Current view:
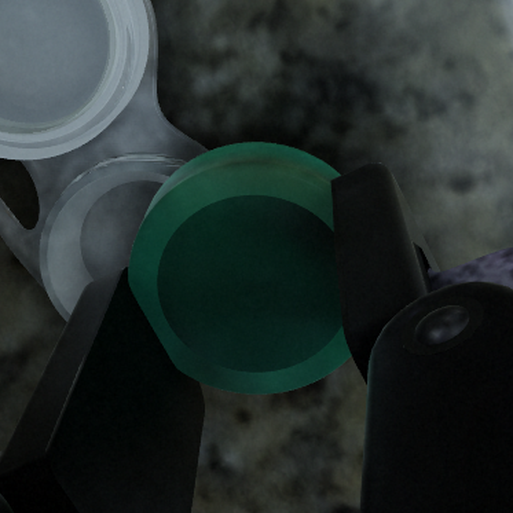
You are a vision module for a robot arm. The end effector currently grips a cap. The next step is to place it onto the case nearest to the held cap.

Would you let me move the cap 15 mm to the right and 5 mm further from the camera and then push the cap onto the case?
Not yet. That move goes the wrong way. Tilt the cap's tail end 6.0° nearer to the camera, pivoting on its leading end. Move the cap 15 mm to the left and 5 mm further from the camera. Then slide it straight on.
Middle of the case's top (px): (138,260)
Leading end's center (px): (257,253)
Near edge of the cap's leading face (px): (283,143)
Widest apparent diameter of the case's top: 201 px
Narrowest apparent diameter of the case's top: 188 px
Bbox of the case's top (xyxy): [38, 163, 238, 353]
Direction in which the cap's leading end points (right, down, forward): [0.03, -0.26, 0.97]
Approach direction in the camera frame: [0.00, -0.16, 0.99]
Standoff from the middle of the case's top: 2 mm
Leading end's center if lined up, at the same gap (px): (135,266)
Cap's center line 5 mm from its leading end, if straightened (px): (257,266)
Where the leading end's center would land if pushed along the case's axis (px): (257,246)
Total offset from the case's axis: 16 mm
